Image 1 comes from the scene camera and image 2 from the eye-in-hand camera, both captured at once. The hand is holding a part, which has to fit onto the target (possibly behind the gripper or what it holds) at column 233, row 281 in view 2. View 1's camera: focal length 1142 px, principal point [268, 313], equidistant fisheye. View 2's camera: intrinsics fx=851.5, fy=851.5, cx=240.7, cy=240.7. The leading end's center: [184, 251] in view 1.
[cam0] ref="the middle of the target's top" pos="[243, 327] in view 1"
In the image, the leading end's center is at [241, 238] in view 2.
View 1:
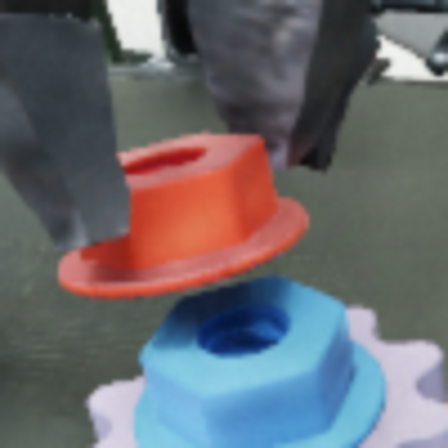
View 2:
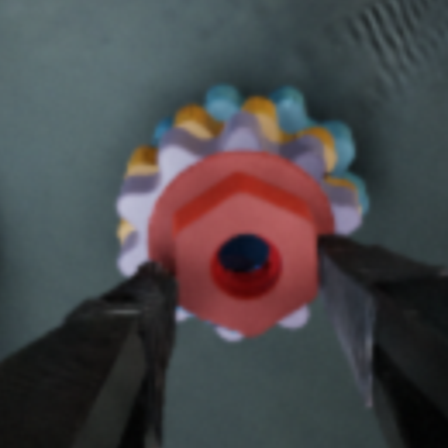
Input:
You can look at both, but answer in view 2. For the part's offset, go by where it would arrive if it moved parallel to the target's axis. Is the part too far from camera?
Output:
No

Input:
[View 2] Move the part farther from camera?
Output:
Yes

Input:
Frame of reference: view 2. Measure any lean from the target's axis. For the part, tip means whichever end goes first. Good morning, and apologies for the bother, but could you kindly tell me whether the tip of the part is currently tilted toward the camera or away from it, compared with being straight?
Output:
Away

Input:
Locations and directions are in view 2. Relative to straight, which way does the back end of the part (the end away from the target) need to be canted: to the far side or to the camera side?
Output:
Far side

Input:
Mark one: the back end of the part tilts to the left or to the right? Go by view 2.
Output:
right

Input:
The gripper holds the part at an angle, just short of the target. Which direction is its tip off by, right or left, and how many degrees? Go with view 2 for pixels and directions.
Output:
Left, 5 degrees

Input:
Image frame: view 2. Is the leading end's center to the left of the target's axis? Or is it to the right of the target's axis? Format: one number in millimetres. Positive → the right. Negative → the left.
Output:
+1.2
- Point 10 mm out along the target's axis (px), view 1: [229, 261]
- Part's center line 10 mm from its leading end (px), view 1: [167, 181]
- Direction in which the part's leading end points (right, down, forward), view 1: [0.20, 0.91, 0.35]
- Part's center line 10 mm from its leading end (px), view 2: [245, 260]
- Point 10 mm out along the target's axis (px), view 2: [231, 312]
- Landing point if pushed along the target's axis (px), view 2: [242, 222]
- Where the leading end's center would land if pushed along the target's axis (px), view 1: [192, 287]
